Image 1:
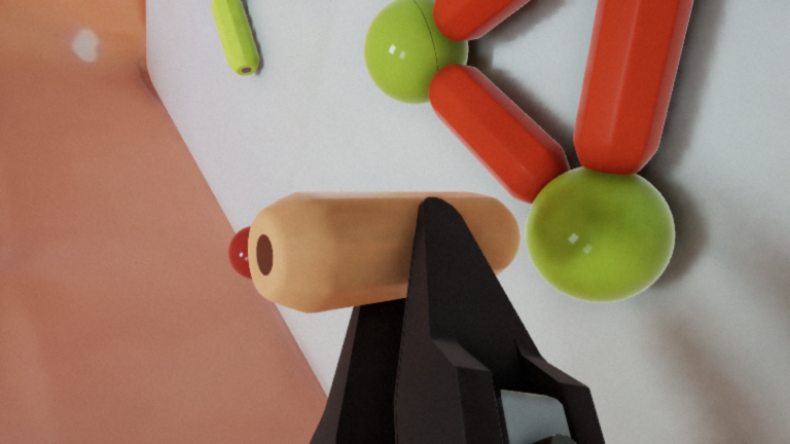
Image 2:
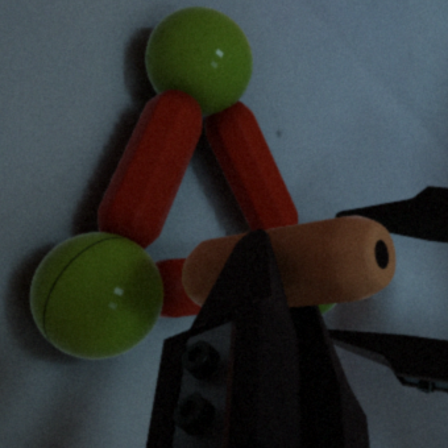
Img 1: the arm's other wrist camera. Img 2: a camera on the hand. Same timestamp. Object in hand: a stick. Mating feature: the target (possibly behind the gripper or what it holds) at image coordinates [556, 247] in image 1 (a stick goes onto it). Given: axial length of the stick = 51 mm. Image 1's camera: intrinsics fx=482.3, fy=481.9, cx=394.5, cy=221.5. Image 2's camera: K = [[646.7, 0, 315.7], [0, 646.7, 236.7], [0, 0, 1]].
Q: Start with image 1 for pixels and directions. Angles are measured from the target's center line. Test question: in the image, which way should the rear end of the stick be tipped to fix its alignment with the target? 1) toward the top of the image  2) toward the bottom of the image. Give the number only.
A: 2
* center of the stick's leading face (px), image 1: [496, 235]
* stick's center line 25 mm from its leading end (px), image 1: [402, 243]
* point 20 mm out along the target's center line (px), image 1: [500, 267]
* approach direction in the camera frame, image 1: [0.78, -0.17, 0.60]
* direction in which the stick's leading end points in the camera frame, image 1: [0.79, -0.04, 0.61]
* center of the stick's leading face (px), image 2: [199, 277]
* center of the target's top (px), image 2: [135, 293]
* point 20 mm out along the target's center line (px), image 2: [185, 292]
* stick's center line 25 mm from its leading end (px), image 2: [281, 267]
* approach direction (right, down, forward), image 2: [-0.76, 0.08, 0.64]
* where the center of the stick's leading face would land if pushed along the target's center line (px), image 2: [153, 280]
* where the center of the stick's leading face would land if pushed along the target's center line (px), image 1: [548, 220]
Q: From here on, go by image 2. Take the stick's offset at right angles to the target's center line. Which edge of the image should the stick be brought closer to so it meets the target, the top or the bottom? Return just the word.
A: bottom
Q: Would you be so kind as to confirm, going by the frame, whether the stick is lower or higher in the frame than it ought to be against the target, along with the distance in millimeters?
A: Higher, 3.3 mm
